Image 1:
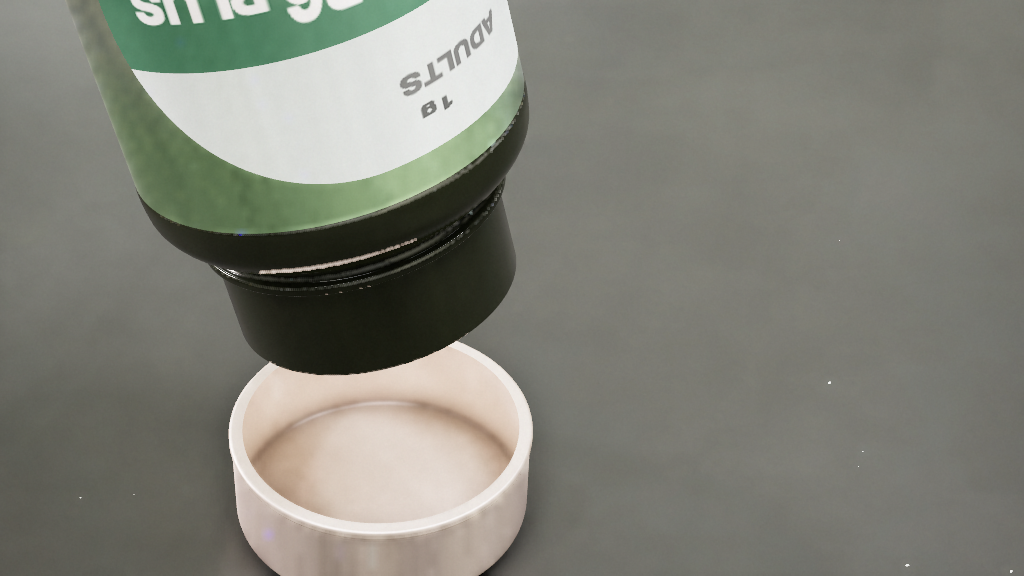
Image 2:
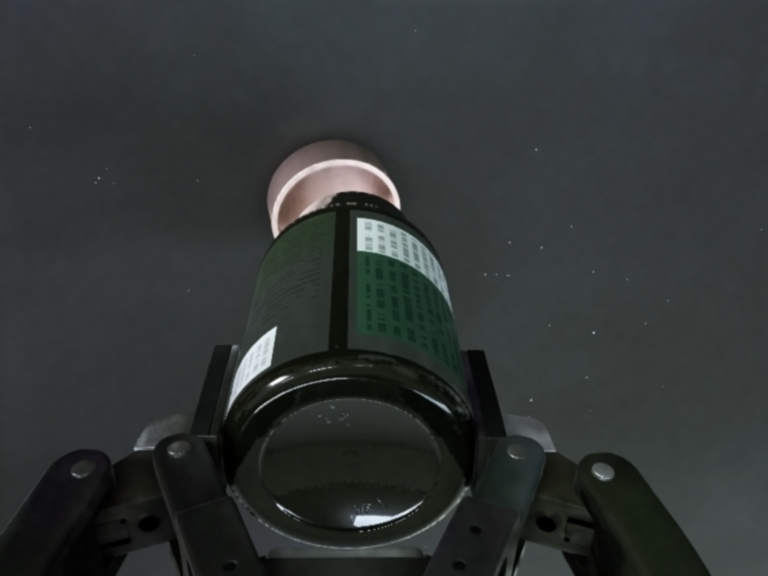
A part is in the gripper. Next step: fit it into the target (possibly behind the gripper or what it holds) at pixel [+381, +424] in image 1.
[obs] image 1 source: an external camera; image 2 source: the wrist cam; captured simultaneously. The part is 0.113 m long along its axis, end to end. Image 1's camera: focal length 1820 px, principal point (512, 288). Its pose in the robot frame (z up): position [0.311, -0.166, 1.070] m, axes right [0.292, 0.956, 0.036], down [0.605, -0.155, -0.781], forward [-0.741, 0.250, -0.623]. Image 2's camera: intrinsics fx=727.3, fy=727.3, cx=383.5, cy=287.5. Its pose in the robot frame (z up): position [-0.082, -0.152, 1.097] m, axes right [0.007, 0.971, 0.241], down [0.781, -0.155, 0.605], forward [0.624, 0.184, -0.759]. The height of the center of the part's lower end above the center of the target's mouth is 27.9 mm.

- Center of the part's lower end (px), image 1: (378, 287)
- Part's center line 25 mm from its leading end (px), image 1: (340, 162)
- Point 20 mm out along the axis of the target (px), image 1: (380, 337)
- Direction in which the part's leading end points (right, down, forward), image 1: [0.20, 0.80, 0.56]
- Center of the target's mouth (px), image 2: (337, 218)
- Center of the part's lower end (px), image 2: (352, 249)
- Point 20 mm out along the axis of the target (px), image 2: (347, 245)
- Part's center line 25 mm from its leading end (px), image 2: (352, 283)
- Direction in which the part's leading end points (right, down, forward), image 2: [-0.03, -0.52, 0.85]
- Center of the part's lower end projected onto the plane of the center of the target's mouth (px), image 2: (338, 210)
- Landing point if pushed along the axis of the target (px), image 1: (379, 410)

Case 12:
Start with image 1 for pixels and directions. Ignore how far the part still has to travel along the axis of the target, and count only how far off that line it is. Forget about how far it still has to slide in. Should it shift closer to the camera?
Yes

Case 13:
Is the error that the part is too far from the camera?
Yes

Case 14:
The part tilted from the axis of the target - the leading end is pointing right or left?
Right

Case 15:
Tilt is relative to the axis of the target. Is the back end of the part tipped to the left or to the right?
left

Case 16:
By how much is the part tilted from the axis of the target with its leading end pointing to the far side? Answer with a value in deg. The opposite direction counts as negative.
-4.6

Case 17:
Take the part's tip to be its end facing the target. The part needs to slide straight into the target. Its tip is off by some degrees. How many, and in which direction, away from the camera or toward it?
4.6 degrees, toward the camera.

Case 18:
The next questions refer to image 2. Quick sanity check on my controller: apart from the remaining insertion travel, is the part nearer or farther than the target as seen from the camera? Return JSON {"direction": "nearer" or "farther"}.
{"direction": "nearer"}

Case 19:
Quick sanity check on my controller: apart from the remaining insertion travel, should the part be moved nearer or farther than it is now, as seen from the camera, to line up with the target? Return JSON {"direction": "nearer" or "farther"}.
{"direction": "farther"}
